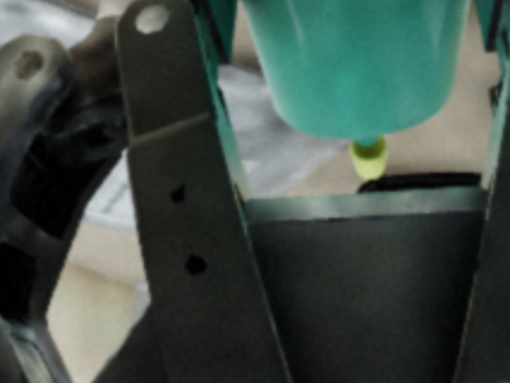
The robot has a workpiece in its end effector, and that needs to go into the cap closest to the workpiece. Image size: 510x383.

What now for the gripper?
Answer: Tilt the workpiece's rear end 6 degrees to the far side, pivoting on its leading end. Move the workpiece 4.1 mm to the far side. Then guide it straight in.
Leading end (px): [365, 132]
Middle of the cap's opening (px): [368, 145]
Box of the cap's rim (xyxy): [353, 132, 383, 158]
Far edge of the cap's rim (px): [367, 132]
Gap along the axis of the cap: 14.6 mm
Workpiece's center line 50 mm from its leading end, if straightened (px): [354, 22]
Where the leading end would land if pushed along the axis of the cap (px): [368, 157]
